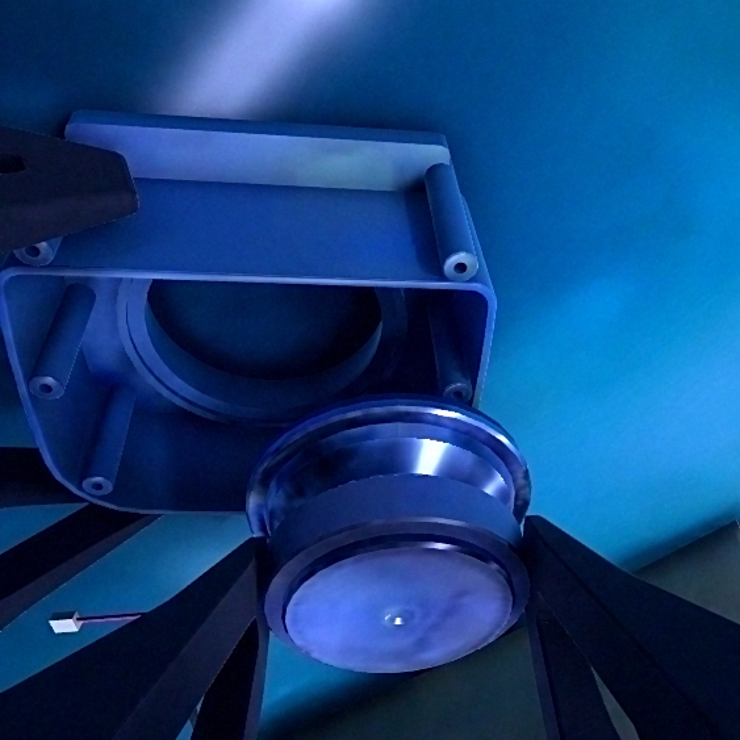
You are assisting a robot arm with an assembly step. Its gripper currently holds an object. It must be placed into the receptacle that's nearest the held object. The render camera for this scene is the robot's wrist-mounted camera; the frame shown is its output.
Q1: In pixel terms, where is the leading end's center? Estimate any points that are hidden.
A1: (389, 493)
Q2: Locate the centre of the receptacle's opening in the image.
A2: (259, 411)
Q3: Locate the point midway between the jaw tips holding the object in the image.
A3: (396, 556)
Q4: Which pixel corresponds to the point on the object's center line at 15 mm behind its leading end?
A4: (395, 559)
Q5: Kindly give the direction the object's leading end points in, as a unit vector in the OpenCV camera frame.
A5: [-0.10, -0.66, 0.74]
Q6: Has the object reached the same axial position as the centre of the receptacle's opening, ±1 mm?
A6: no
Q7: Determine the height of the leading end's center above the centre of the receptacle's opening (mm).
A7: 6.8
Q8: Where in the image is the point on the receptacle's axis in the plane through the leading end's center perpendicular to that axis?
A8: (257, 439)
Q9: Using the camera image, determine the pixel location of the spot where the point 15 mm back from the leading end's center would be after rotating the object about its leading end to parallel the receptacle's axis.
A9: (395, 560)
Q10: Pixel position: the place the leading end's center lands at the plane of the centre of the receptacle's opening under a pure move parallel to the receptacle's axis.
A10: (387, 466)
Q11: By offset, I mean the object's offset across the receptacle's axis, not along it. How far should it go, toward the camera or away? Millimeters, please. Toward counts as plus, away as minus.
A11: +15.5 mm
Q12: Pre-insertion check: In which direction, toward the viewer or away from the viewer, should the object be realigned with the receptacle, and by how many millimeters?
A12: Toward the viewer, 15.5 mm
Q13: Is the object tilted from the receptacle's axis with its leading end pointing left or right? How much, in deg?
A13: 0 deg
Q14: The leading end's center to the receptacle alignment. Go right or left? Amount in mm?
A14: 23.7 mm left
